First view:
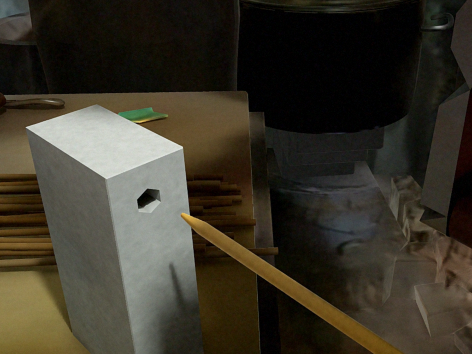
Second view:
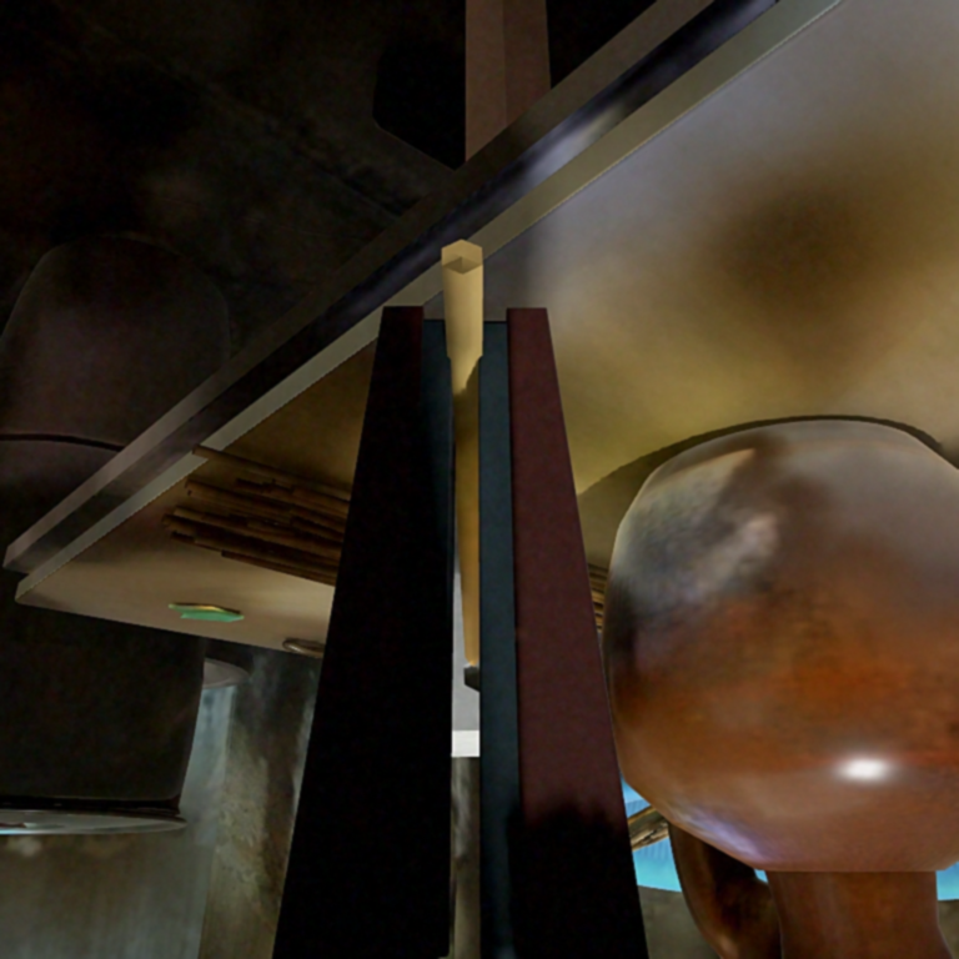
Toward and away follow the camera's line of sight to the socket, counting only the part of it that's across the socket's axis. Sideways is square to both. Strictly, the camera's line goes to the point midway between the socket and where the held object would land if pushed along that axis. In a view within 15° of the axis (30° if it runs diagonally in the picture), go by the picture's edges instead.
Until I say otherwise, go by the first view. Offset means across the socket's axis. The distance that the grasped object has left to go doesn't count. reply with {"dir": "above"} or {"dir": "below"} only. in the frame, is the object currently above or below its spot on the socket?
{"dir": "above"}

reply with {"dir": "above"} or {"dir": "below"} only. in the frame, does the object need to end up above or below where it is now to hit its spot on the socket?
{"dir": "below"}

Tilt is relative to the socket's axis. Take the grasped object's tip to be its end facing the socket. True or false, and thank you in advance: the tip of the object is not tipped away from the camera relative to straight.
True

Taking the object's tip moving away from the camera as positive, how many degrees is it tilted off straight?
-4°

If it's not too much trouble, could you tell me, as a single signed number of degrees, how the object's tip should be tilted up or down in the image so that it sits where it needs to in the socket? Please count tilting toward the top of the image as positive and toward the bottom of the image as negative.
-2°

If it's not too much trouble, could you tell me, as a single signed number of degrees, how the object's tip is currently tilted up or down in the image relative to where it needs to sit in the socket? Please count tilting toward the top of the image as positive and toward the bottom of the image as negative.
+2°

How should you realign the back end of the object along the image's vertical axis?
Tilt it up

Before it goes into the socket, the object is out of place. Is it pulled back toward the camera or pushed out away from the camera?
Pushed out

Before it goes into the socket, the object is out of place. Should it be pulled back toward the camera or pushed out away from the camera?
Pulled back
